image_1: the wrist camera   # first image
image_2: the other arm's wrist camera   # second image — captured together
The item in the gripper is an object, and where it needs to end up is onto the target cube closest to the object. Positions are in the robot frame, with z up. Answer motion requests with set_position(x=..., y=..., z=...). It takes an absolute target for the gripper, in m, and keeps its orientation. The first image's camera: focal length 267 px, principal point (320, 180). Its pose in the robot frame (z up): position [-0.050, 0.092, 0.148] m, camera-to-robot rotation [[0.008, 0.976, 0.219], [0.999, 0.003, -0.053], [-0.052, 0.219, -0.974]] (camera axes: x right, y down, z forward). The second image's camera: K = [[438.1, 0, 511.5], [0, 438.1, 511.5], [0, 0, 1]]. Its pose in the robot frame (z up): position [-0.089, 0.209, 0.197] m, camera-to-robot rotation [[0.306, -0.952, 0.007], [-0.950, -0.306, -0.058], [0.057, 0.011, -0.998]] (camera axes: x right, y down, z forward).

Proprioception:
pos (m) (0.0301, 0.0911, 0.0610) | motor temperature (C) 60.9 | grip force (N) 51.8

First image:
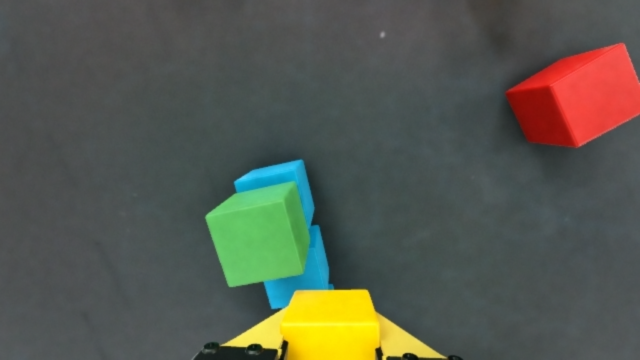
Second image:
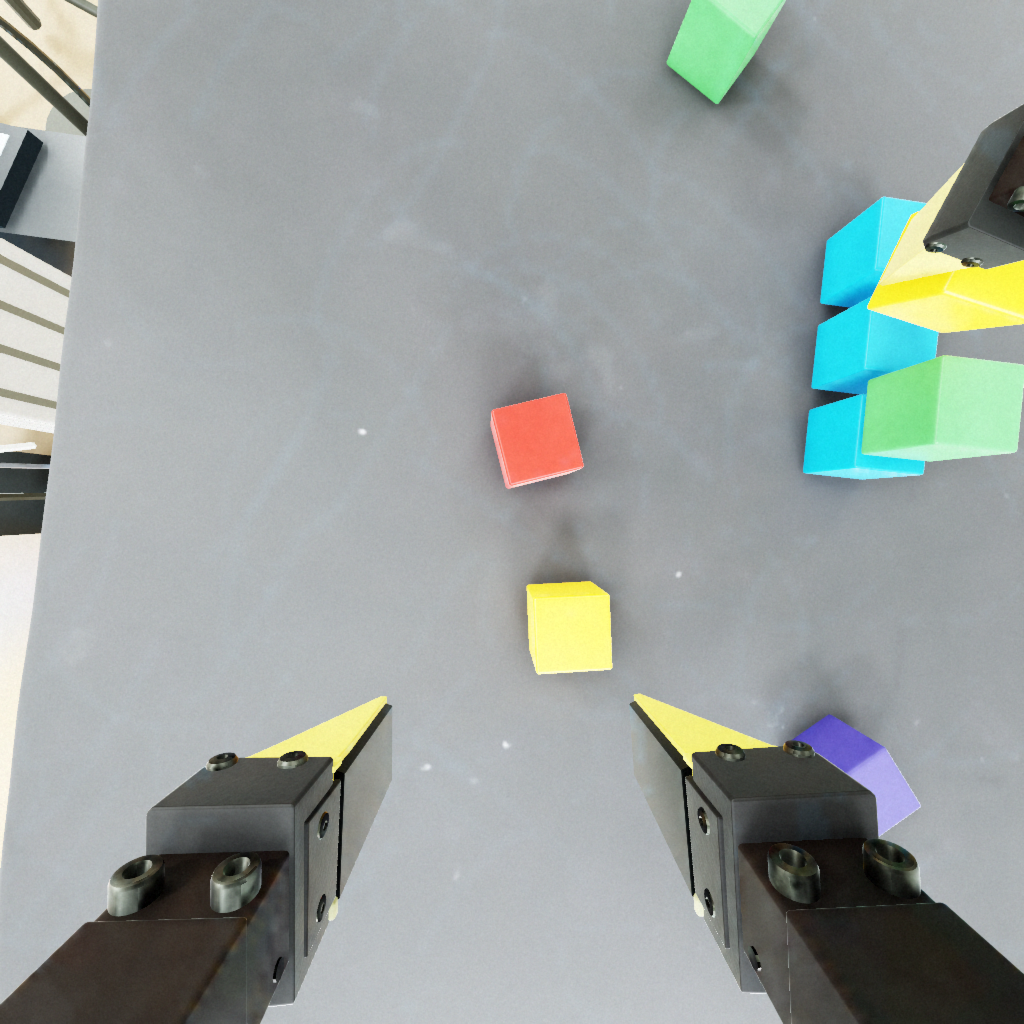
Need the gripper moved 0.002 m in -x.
set_position(x=0.0281, y=0.0911, z=0.0610)
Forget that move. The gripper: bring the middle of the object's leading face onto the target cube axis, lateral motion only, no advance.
set_position(x=0.0259, y=0.0711, z=0.0610)
